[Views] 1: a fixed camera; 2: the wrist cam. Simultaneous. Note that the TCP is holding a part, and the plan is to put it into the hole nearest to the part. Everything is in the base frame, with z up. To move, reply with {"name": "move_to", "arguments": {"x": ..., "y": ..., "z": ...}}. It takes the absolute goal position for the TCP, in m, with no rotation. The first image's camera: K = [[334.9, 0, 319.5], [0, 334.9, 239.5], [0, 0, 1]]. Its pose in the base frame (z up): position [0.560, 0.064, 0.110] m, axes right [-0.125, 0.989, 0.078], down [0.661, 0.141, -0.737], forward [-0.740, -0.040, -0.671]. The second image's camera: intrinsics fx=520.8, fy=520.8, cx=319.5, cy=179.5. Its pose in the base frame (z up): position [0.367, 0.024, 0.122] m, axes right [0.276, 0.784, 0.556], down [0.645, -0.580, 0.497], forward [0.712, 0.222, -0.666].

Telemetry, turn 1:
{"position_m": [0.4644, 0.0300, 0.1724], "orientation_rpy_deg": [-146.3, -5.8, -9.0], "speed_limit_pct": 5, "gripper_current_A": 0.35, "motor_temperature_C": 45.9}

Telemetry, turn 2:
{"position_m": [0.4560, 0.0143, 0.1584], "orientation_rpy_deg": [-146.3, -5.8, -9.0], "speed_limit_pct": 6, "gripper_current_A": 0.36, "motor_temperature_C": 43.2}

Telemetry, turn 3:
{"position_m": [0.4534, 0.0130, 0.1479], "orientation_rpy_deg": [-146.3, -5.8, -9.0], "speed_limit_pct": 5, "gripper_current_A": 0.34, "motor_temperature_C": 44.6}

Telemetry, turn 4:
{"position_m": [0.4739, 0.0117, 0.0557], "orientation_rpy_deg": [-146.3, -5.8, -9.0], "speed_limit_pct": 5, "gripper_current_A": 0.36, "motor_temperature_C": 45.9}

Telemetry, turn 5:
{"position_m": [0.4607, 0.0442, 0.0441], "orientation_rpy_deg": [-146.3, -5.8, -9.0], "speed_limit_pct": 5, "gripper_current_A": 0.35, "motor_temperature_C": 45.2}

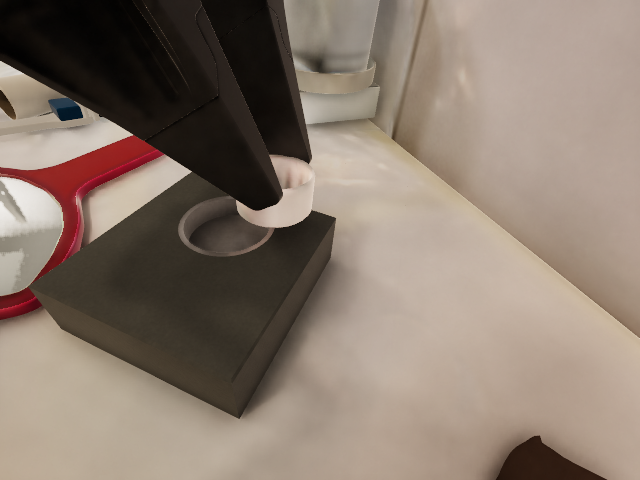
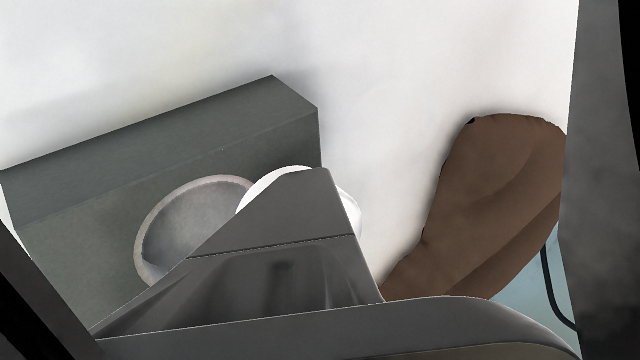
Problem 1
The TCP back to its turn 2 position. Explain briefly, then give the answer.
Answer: Now at [0.4607, 0.0442, 0.0441]
Move by [-0.0047, -0.0299, 0.1143]
x: 0.4607 - 0.0047 = 0.4560
y: 0.0442 - 0.0299 = 0.0143
z: 0.0441 + 0.1143 = 0.1584
Final answer: {"name": "move_to", "arguments": {"x": 0.4560, "y": 0.0143, "z": 0.1584}}
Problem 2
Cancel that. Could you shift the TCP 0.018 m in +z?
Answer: {"name": "move_to", "arguments": {"x": 0.4607, "y": 0.0442, "z": 0.0621}}
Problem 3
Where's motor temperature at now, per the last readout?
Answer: 45.2 C
